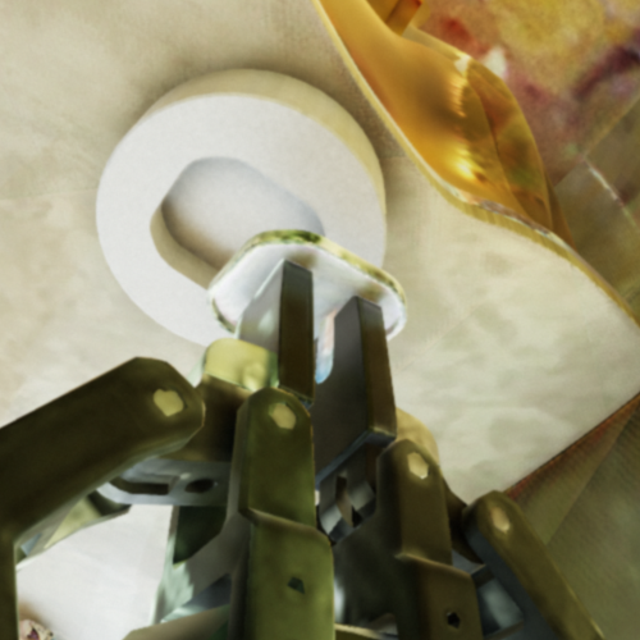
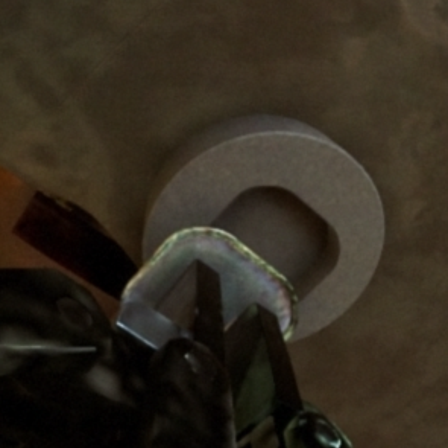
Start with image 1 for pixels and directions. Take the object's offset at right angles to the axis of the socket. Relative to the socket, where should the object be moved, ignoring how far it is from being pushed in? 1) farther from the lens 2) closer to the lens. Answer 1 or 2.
1
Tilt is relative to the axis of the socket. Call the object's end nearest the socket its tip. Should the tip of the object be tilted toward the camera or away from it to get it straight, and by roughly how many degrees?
Away from the camera, 13°
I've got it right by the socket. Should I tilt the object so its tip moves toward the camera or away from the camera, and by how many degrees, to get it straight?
Tip away from the camera, 13°
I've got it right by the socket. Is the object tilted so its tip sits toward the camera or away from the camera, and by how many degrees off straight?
Tip toward the camera, 13°
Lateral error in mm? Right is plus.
20.1 mm
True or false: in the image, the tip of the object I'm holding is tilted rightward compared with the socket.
False
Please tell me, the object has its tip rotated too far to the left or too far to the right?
Too far to the left.
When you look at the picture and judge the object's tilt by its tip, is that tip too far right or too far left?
The tip is too far left.
